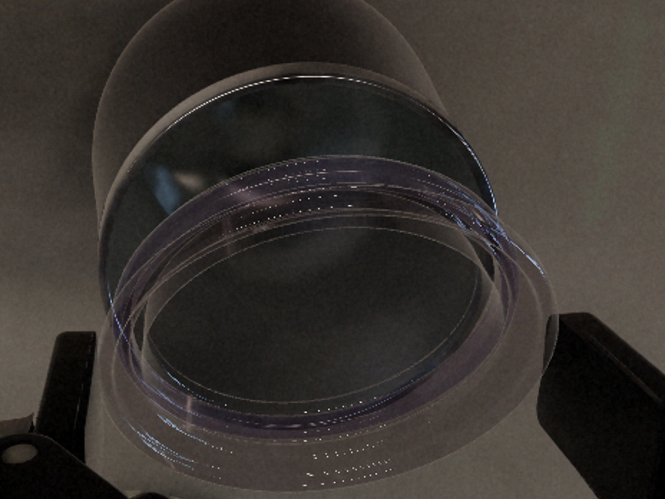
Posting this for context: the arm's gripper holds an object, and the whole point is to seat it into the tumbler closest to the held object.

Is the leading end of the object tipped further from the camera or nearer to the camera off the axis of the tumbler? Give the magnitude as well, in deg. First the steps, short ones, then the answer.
Leading end at (307, 302)
10 mm back along its center line: (316, 343)
If it were straight, that would be at (315, 329)
The difference has a component of 15.0 px further from the camera
At about 4.8 px/mm, that's 15.0 / 4.8 = 3.1 mm
Its back end leans asin(3.1 / 10) = 18° that way, so its leading end points nearer to the camera
Answer: 18° nearer

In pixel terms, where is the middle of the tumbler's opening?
(296, 271)

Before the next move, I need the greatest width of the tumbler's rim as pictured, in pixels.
383

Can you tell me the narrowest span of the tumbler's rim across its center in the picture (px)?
332

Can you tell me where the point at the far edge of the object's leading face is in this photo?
(341, 405)

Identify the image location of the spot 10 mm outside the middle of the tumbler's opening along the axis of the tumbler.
(303, 295)

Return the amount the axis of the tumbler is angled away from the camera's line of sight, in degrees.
28

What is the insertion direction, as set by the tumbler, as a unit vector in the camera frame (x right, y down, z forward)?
[0.03, -0.48, 0.88]

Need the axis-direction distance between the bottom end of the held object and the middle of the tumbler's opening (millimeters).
12.4

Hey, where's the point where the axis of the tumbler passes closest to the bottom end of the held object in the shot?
(305, 301)

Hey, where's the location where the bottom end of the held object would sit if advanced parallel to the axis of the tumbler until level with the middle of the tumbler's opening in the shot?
(298, 271)
